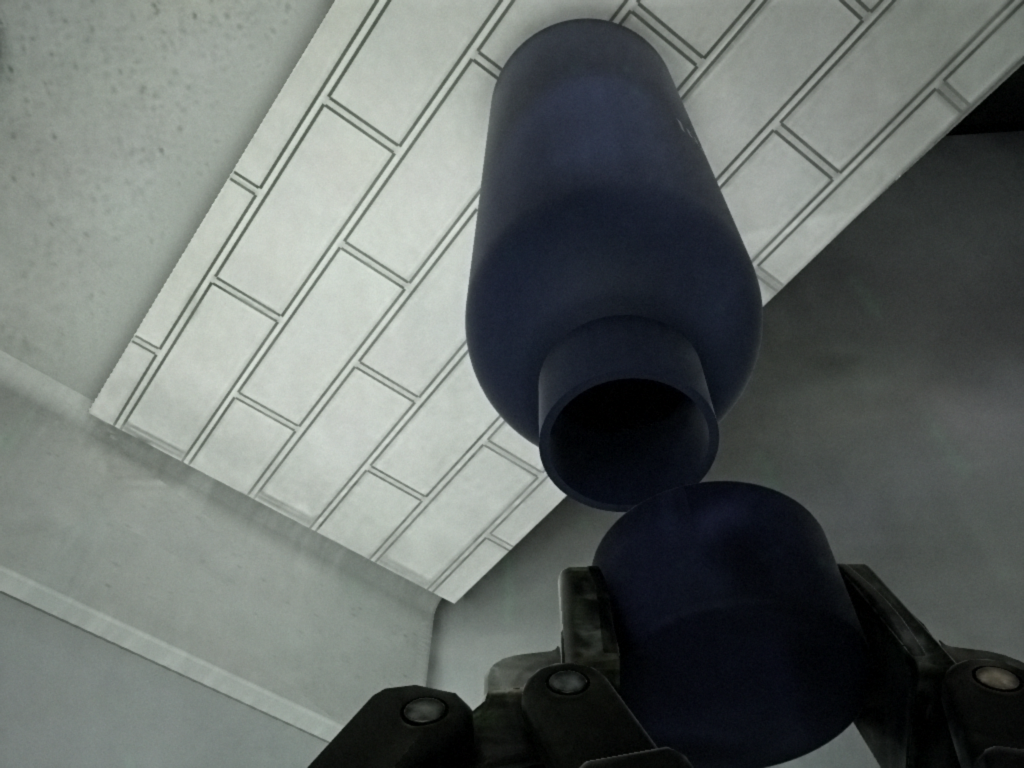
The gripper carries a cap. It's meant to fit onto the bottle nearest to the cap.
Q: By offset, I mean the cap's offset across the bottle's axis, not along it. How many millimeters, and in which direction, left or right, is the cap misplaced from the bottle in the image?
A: 10.7 mm, right
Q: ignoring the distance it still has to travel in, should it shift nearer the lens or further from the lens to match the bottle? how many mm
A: nearer the lens, 7.9 mm
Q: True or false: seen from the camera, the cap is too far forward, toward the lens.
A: False
